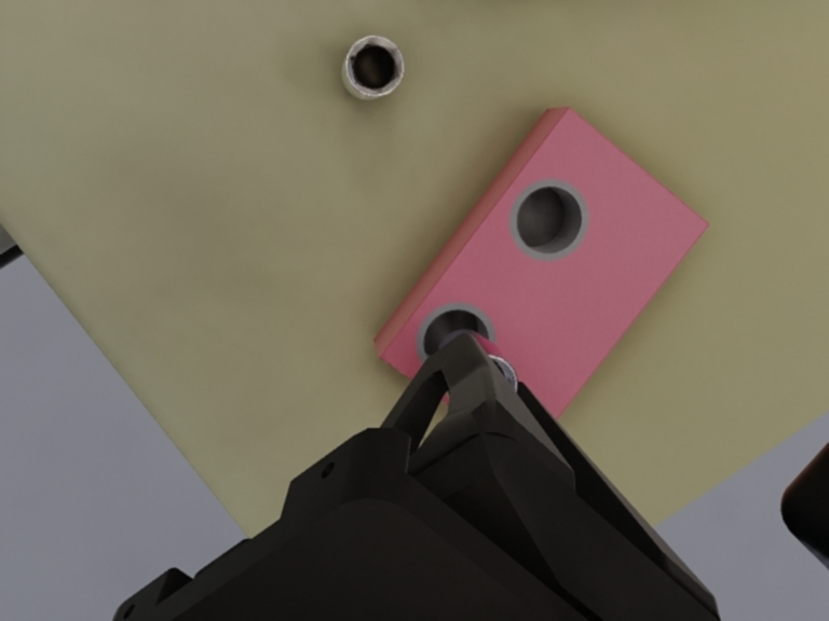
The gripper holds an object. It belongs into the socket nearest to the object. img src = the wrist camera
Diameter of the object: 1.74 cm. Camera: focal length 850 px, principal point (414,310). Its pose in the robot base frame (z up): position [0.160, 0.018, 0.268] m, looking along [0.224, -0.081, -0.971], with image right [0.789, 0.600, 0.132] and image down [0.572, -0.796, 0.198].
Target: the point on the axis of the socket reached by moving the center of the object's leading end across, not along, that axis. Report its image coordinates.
(458,344)
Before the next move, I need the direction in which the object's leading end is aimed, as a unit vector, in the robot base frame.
[-0.07, 0.06, -1.00]
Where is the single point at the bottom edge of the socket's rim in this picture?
(456,374)
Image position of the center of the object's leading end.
(462,353)
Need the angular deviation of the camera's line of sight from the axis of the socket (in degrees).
17°
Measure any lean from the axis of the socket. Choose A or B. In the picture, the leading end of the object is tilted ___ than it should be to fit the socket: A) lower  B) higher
B
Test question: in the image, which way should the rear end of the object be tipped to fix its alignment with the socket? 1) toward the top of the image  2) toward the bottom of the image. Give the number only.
1
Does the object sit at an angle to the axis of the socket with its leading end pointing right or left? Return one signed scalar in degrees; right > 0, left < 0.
-1
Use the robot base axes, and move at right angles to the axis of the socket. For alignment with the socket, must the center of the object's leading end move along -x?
Yes
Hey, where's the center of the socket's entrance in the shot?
(456,342)
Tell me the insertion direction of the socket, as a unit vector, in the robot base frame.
[0.00, 0.00, -1.00]
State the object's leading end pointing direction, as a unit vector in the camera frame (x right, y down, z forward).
[-0.15, -0.29, 0.95]
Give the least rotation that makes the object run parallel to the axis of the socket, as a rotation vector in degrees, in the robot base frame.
[-3, -4, 0]
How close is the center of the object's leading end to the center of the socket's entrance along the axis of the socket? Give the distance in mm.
2.7 mm
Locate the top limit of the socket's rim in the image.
(456,309)
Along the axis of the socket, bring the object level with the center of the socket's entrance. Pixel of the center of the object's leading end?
(460,351)
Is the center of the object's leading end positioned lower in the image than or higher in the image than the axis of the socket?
Lower
